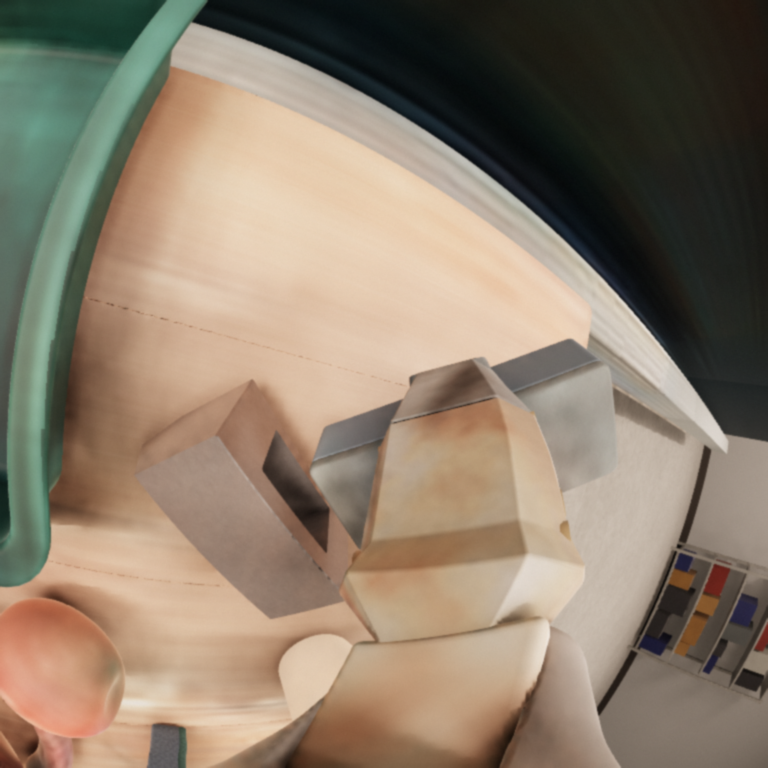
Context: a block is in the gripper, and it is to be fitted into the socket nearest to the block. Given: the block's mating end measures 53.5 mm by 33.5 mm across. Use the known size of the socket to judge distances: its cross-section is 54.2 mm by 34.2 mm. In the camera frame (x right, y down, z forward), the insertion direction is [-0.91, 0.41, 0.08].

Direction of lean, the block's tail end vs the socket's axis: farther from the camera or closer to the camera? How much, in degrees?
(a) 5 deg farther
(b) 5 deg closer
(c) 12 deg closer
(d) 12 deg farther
b
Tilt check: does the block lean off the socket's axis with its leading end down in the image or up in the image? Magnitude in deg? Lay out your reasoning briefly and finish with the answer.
Leading end at (340, 491)
50 mm back along its center line: (444, 460)
If it were straight, that would be at (441, 449)
The difference has a component of 10.9 px down in the image
At about 2.28 px/mm, that's 10.9 / 2.28 = 4.8 mm
Its tail end leans asin(4.8 / 50) = 6° that way, so its leading end points up in the image
Final answer: Up, 6 deg
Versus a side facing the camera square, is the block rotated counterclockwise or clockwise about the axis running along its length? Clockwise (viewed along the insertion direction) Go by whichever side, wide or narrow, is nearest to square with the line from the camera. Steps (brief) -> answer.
Across its leading end, its midline runs from (314, 448) to (362, 528)
Square to the camera, that would run from (325, 438) to (355, 544)
So it's rolled about 36° counterclockwise
Final answer: Counterclockwise
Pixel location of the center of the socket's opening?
(300, 492)
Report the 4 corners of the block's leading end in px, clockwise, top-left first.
(321, 428), (365, 506), (359, 553), (306, 471)
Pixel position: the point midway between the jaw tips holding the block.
(471, 442)
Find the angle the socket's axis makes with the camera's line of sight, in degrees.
67 deg
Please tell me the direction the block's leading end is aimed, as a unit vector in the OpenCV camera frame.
[-0.92, 0.33, 0.19]
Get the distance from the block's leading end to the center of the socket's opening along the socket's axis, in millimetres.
17.5 mm
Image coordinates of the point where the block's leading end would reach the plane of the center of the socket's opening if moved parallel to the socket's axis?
(307, 504)
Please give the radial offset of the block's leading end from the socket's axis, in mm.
6.9 mm
